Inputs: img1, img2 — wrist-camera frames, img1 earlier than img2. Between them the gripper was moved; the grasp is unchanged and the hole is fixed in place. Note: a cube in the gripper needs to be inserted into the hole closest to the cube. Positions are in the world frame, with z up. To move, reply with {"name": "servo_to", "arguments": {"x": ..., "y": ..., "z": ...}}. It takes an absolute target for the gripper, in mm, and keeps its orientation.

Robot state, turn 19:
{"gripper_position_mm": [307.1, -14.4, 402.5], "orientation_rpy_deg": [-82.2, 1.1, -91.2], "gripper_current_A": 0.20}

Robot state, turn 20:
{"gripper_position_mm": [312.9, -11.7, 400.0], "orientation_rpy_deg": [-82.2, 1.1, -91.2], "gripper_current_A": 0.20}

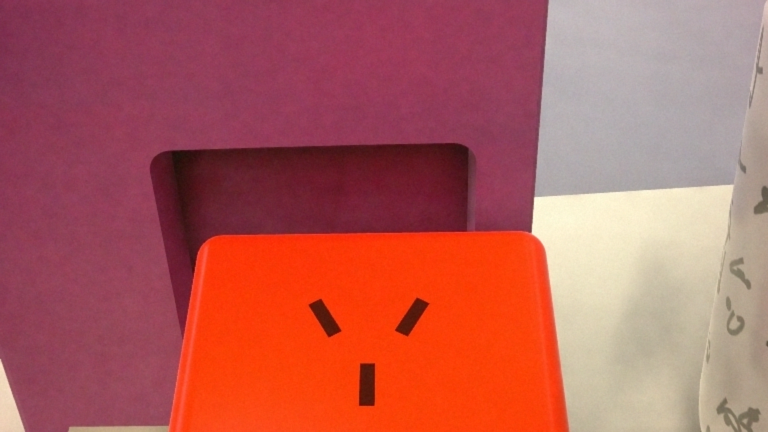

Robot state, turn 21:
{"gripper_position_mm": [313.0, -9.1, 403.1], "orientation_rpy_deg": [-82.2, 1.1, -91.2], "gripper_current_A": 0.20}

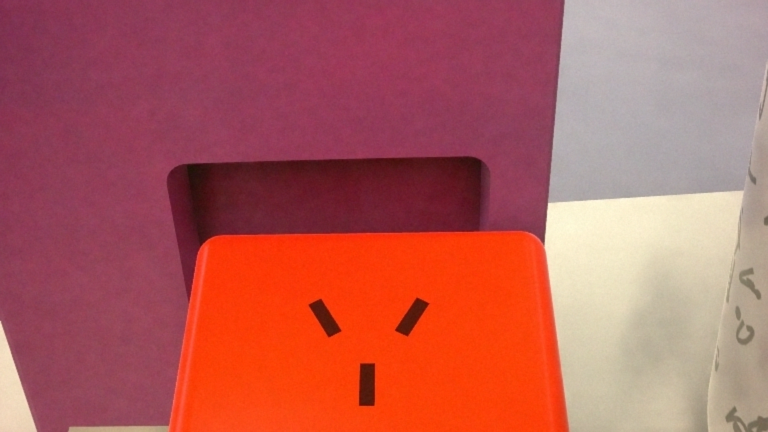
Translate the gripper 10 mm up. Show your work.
Now at [313.0, -9.1, 403.1]
Move by [0.0, 0.0, 10.0]
x: 313.0 + 0.0 = 313.0
y: -9.1 + 0.0 = -9.1
z: 403.1 + 10.0 = 413.1
Answer: {"name": "servo_to", "arguments": {"x": 313.0, "y": -9.1, "z": 413.1}}

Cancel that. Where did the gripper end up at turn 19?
[307.1, -14.4, 402.5]
